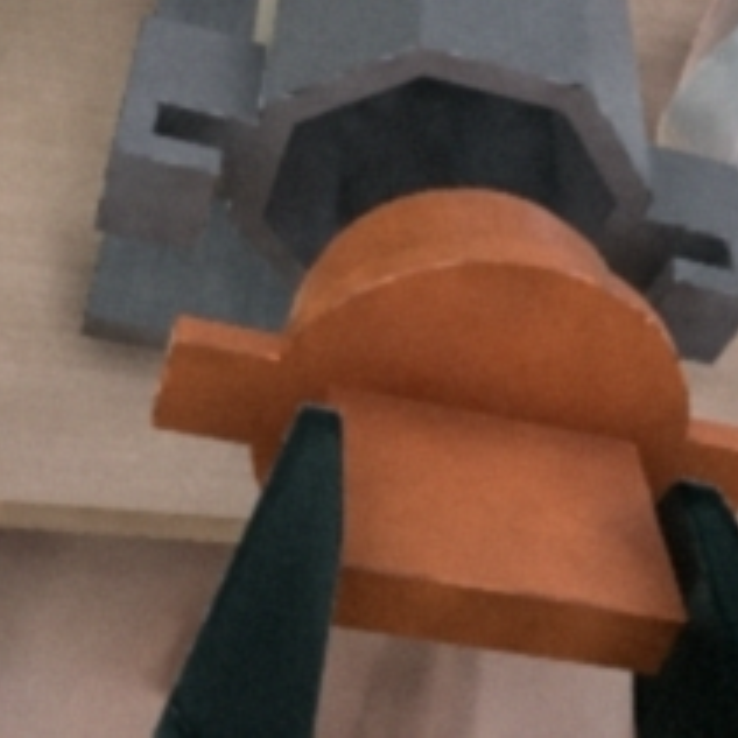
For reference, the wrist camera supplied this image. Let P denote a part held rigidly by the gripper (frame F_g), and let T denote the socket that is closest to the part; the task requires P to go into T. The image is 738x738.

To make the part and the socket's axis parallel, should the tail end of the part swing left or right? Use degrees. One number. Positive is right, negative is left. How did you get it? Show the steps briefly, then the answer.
Leading end at [451, 316]
30 mm back along its center line: [480, 496]
If it were straight, that would be at [451, 543]
The difference has a component of 28.5 px right
At about 9.9 px/mm, that's 28.5 / 9.9 = 2.9 mm
Its tail end leans asin(2.9 / 30) = 6° that way, so its leading end points left
Answer: -6

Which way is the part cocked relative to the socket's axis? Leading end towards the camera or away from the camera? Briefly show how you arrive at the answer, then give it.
If it were straight, the part would be seen about 51° from end-on
It's seen about 37° from end-on
Its tail end leans 51 - 37 = 14° towards the camera, so its leading end points away from the camera
Answer: away

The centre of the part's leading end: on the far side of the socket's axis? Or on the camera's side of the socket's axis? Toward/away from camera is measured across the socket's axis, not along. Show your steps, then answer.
Leading end at [451, 316], socket at [437, 210]
Gap along the axis ≈ 12.6 mm
Pushed straight in, it lands at [452, 237]
Its miss has a component of 26.6 px away from the camera
Scale that way ≈ 5.57 px/mm
Offset = 26.6 / 5.57 = 4.8 mm
Answer: far side

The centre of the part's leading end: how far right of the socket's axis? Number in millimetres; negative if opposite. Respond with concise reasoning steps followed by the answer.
Leading end at [451, 316], socket at [437, 210]
Gap along the axis ≈ 12.6 mm
Pushed straight in, it lands at [452, 237]
Its miss has a component of 14.6 px right
Scale that way ≈ 8.18 px/mm
Offset = 14.6 / 8.18 = 1.8 mm
Answer: 1.8
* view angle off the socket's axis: 47°
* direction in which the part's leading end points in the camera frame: [-0.08, -0.55, 0.83]
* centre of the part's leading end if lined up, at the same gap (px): [436, 290]
